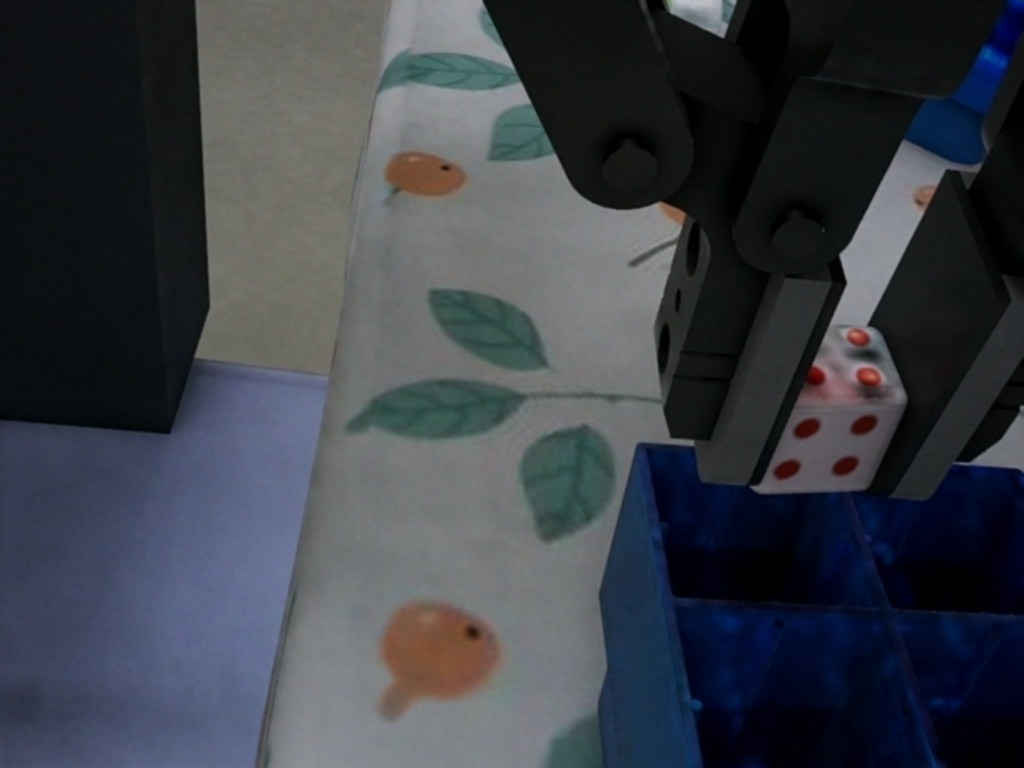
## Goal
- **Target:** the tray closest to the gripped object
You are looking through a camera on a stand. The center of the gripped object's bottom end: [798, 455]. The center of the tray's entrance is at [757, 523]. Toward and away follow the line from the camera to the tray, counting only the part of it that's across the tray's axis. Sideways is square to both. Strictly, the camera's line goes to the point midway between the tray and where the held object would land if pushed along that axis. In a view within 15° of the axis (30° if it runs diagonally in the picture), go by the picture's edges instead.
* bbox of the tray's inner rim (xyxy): [646, 448, 881, 607]
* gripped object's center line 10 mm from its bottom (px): [820, 398]
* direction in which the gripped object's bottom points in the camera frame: [-0.13, 0.75, 0.65]
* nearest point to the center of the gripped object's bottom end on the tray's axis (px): [790, 432]
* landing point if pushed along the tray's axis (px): [764, 547]
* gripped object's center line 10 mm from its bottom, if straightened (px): [819, 398]
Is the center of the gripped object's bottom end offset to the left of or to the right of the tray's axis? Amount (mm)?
right, 1.9 mm
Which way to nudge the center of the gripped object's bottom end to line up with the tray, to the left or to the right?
left
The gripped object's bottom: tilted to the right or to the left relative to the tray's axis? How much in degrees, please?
0 degrees
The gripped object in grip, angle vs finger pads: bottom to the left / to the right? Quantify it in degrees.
0 degrees
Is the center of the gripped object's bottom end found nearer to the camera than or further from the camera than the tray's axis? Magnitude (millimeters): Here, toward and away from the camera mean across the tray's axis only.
nearer, 4.0 mm
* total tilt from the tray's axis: 1 degree
